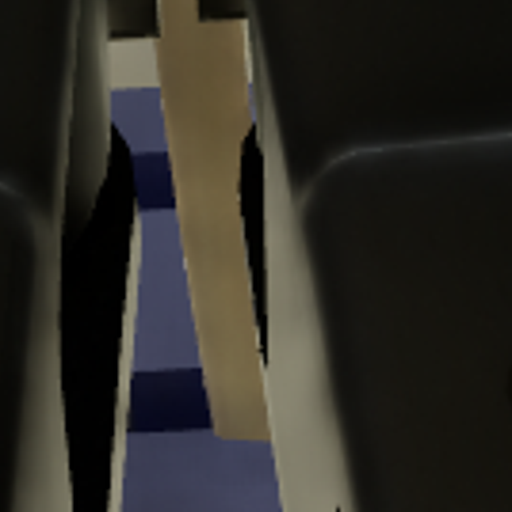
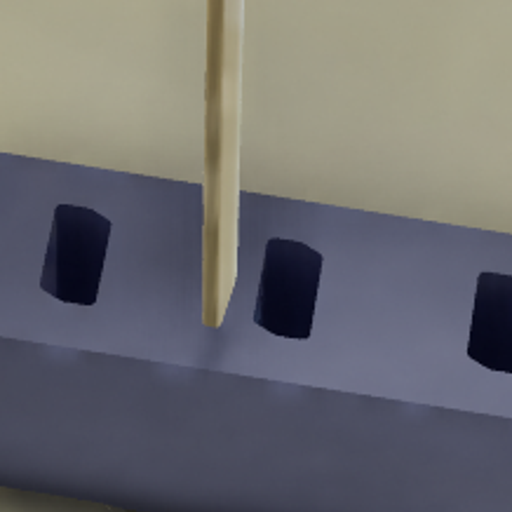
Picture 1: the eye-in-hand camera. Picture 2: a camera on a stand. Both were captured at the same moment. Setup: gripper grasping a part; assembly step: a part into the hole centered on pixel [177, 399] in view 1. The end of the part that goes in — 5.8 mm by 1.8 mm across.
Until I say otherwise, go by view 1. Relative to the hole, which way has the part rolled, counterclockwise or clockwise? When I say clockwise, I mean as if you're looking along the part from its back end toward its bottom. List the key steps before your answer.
Across its bottom, its midline runs from (213, 429) to (288, 434)
Matched to the hole, that would run from (213, 434) to (288, 429)
So it's rolled about 7° clockwise
=> clockwise
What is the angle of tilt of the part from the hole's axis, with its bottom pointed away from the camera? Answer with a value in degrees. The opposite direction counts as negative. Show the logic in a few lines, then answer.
Bottom at (251, 431)
50 mm back along its center line: (227, 141)
If it were straight, that would be at (240, 131)
The difference has a component of 9.3 px closer to the camera
At about 15.57 px/mm, that's 9.3 / 15.57 = 0.6 mm
Its back end leans asin(0.6 / 50) = 1° that way, so its bottom points farther from the camera
=> 1
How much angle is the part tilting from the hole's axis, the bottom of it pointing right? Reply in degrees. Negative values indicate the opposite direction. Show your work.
Bottom at (251, 431)
50 mm back along its center line: (227, 141)
If it were straight, that would be at (240, 131)
The difference has a component of 14.1 px left
At about 16.0 px/mm, that's 14.1 / 16.0 = 0.9 mm
Its back end leans asin(0.9 / 50) = 1° that way, so its bottom points right
=> 1
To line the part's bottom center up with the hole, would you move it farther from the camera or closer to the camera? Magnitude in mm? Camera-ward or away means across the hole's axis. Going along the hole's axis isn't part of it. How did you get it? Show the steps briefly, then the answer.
View 1: bottom at (251, 431), hole at (177, 399)
View 2: bottom at (219, 300), hole at (288, 288)
Let g be the gap along the axis, d the offset away from view 1's camera, and s the offset to the right in view 1
s ≈ 5.1 mm
In view 1 it looks -2.5 mm out along the axis: 0.35 g + 0.94 d - 0.02 s = -2.5
In view 2 it looks -1.4 mm out along the axis: 0.49 g - 0.05 d - 0.87 s = -1.4
Solving: g = 5.7 mm, d = -4.7 mm
=> farther, 4.7 mm
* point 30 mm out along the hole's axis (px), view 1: (166, 230)
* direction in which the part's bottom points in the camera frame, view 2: [-0.08, 0.47, 0.88]
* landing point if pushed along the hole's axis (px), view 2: (216, 337)
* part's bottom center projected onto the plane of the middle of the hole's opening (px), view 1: (252, 461)
